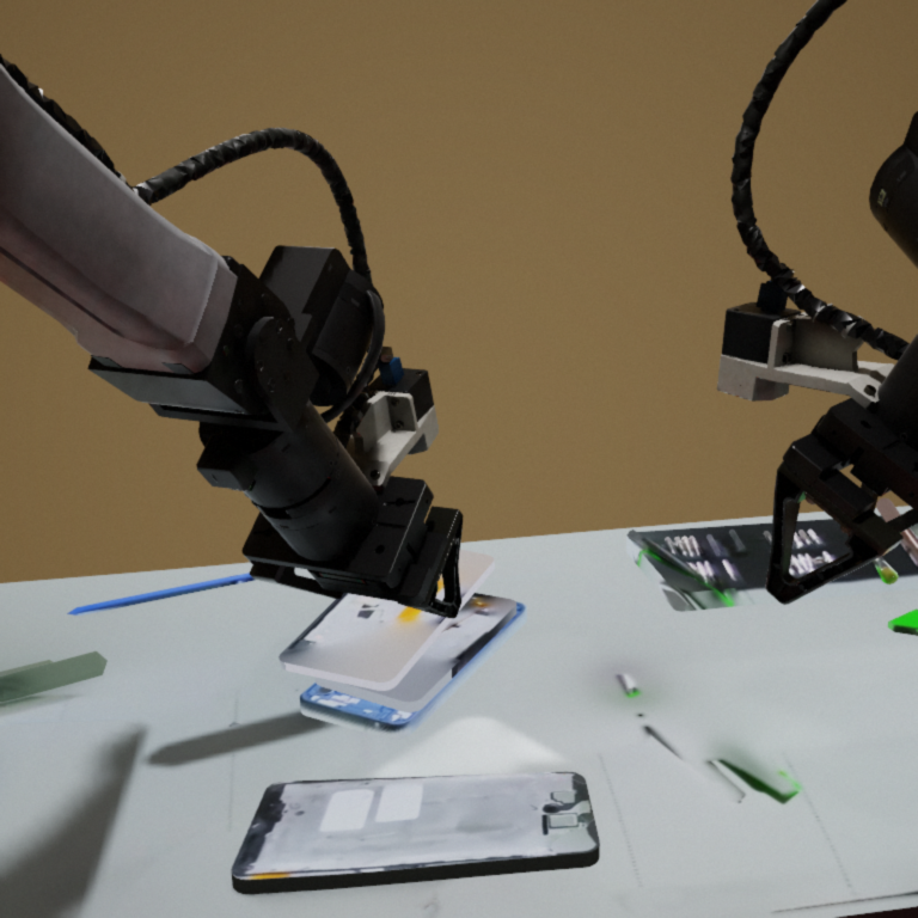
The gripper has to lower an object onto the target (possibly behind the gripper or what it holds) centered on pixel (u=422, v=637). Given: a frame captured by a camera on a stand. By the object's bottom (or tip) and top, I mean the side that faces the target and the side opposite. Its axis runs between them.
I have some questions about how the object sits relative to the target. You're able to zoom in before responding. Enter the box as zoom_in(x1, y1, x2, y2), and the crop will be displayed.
zoom_in(220, 450, 620, 850)
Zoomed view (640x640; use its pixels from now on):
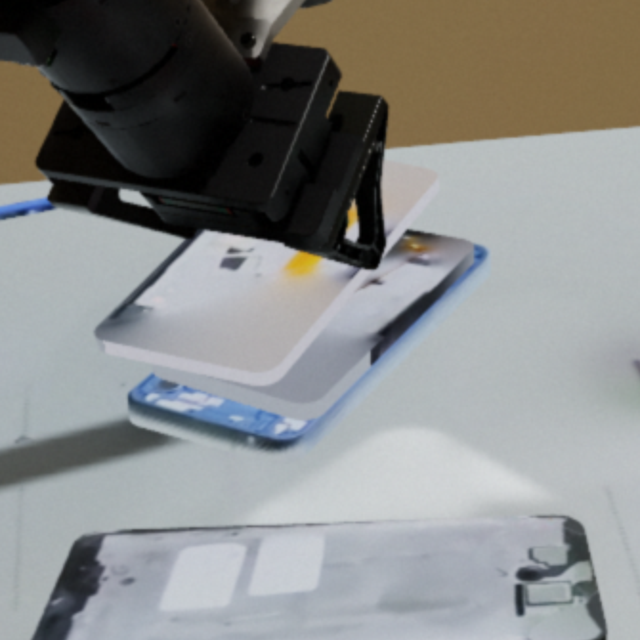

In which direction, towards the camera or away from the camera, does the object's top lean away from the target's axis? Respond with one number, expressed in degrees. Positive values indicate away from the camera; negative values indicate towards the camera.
-6.1

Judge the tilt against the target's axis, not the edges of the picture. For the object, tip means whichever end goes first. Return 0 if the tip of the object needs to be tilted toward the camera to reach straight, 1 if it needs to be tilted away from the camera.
0
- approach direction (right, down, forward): [0.03, 0.95, 0.32]
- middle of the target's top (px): [323, 300]
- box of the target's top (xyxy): [155, 218, 471, 402]

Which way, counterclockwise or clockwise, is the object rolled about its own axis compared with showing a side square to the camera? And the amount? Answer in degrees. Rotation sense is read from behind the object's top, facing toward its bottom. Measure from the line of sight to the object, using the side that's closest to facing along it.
clockwise, 35.0 degrees

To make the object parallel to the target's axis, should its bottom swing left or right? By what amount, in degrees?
left, 6.0 degrees

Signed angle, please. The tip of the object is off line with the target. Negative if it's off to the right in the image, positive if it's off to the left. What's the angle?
-6.0°

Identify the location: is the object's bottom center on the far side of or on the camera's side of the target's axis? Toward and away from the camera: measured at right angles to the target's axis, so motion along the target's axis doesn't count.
far side

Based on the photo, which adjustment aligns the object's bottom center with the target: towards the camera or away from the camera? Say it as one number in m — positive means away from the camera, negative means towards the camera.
-0.0083
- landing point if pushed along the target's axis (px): [282, 293]
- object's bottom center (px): [280, 259]
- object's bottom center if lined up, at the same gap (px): [321, 266]
